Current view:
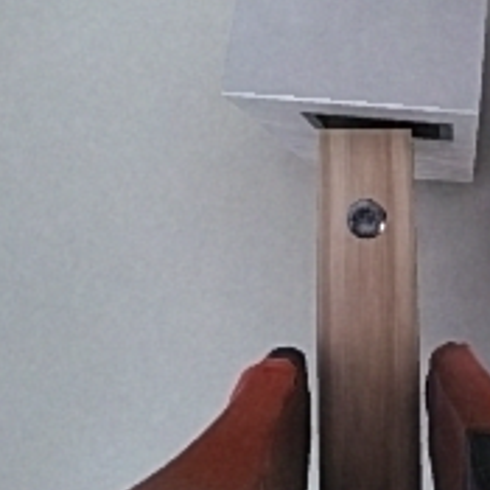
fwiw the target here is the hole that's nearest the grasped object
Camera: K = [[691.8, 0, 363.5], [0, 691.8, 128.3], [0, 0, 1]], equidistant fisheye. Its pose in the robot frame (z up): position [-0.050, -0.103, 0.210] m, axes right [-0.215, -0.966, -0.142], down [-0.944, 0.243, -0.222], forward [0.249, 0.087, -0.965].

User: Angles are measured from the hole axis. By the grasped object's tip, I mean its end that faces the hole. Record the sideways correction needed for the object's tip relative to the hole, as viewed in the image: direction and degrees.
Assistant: Right, 7°
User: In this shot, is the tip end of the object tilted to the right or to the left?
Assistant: It's tilted to the left.
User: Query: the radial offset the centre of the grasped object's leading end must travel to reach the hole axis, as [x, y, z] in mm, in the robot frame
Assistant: [-0.9, -2.6, -0.1]
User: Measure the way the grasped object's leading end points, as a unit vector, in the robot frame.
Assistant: [0.97, -0.18, -0.14]
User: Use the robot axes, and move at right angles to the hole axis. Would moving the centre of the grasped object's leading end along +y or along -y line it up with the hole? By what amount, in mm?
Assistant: -y, 3 mm
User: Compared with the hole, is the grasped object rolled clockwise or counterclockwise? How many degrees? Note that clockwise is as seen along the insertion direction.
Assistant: clockwise, 10 degrees
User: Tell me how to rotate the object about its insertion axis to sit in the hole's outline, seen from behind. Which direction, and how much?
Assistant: Counterclockwise, 10 degrees
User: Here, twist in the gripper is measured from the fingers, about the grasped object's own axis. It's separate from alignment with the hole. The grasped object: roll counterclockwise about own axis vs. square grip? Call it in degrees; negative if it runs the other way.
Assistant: -2
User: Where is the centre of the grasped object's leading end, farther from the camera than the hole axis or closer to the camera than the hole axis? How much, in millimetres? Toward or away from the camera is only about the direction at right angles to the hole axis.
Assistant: Unclear from this view: somewhere between 7 mm closer and 4 mm farther. I'd look again from closer, or from another side.
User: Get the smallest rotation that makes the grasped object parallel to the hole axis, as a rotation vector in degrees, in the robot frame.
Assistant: [-3, -7, -9]
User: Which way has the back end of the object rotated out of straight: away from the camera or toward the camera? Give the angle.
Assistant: Toward the camera, 9°
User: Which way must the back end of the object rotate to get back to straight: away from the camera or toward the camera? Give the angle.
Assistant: Away from the camera, 9°
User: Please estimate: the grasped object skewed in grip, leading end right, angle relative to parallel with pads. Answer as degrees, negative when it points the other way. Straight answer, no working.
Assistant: 0
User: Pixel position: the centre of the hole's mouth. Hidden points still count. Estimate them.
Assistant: [379, 127]
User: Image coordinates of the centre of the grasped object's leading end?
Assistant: [364, 134]
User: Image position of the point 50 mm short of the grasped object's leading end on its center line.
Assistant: [368, 394]
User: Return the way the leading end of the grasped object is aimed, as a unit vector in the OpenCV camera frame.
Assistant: [-0.01, -0.93, 0.36]
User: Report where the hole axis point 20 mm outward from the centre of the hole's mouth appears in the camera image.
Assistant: [367, 227]
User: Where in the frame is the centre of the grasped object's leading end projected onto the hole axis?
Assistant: [378, 135]
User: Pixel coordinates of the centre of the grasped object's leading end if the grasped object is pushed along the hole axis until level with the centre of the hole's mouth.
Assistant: [365, 125]
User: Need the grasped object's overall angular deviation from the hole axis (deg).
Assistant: 12 degrees
